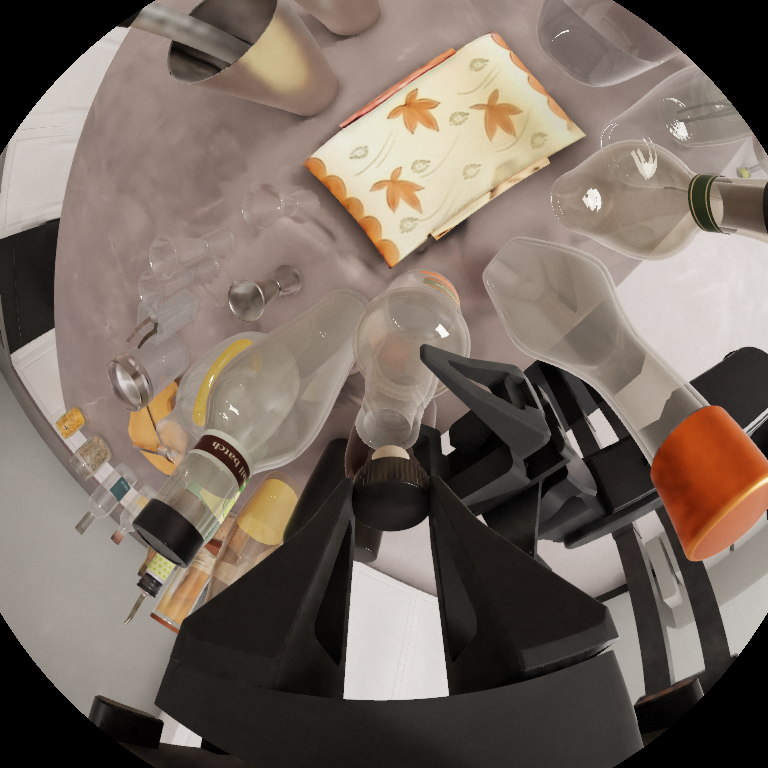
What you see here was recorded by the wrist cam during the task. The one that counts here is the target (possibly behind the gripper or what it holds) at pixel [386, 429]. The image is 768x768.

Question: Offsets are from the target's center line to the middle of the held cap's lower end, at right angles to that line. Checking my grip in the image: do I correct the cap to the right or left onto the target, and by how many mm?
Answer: Left, 5.0 mm
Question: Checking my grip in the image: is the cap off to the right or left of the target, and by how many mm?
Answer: Right, 5.0 mm
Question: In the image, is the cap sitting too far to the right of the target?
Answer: Yes
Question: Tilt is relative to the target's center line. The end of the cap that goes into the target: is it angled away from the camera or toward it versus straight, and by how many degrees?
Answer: Away from the camera, 6°
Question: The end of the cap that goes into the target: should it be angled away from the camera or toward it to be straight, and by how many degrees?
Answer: Toward the camera, 6°
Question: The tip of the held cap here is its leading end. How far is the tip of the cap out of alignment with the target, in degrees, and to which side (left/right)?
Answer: 10 degrees, left
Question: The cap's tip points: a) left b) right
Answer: a
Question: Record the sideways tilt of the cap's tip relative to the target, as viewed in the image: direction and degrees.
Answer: Left, 10°
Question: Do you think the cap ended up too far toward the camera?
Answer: Yes
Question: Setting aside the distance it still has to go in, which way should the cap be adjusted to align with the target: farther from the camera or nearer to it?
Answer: Farther
